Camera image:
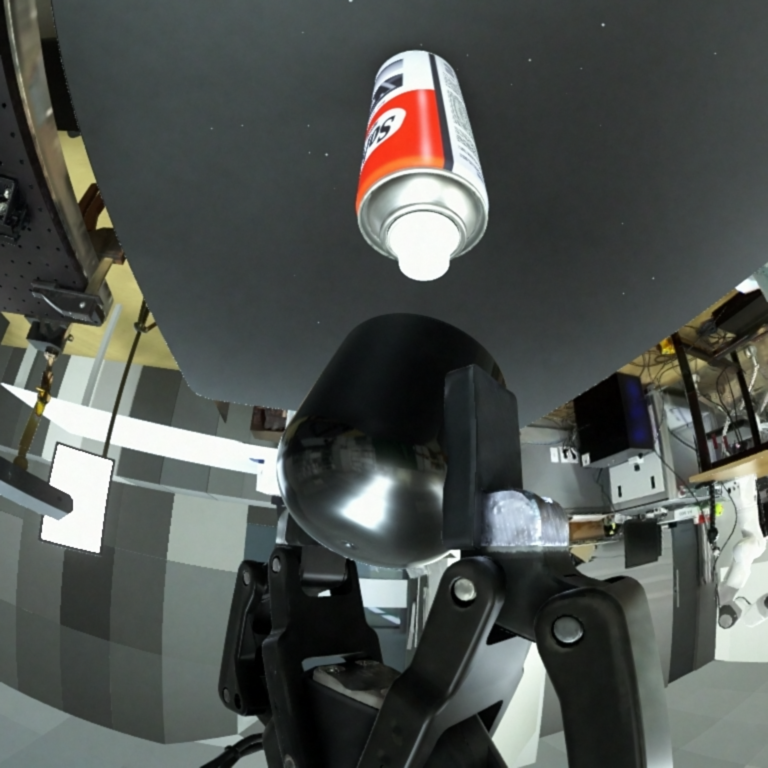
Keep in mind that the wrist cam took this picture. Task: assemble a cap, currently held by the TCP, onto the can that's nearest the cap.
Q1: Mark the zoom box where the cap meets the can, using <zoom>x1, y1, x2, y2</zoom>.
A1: <zoom>220, 150, 670, 600</zoom>
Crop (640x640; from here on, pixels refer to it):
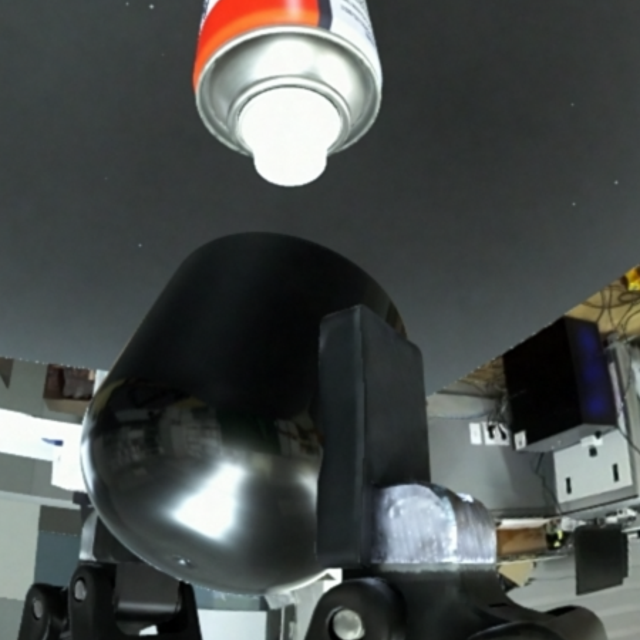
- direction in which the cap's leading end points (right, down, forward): [0.35, -0.66, 0.66]
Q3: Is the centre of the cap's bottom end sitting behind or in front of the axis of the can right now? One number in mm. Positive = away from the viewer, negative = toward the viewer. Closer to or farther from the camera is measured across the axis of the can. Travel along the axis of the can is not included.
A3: 3.1
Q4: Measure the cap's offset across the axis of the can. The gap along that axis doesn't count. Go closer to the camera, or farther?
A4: Closer.
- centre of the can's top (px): (290, 165)
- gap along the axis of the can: 45.2 mm
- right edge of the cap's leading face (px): (407, 365)
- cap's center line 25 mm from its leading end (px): (242, 430)
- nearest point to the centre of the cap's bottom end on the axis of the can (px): (292, 332)
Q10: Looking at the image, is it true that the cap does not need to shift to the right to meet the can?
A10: No
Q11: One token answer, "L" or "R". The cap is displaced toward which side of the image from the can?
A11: L
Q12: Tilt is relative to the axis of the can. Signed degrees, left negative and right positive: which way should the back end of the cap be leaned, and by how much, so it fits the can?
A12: +16°
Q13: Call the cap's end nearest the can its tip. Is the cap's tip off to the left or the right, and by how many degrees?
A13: The right, 16°
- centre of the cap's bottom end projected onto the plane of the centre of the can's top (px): (282, 173)
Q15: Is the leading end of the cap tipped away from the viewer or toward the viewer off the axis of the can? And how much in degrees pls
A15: away, 22°
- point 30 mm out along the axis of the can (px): (291, 269)
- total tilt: 27°
